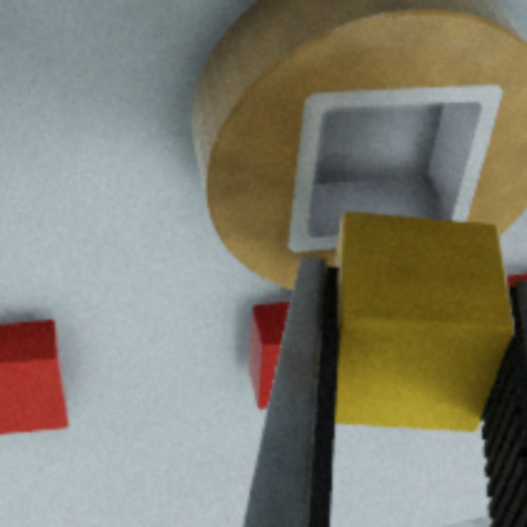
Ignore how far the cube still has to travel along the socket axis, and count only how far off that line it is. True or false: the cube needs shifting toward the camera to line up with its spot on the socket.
True
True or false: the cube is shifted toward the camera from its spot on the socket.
False
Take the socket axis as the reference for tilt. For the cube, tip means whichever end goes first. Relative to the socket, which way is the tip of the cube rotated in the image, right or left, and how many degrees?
Right, 13 degrees
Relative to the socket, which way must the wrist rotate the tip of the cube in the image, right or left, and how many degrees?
Left, 13 degrees
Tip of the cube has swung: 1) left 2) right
2
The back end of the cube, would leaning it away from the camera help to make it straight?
Yes
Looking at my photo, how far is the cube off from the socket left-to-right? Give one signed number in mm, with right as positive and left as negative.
-4.6 mm
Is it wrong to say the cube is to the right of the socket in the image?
Yes
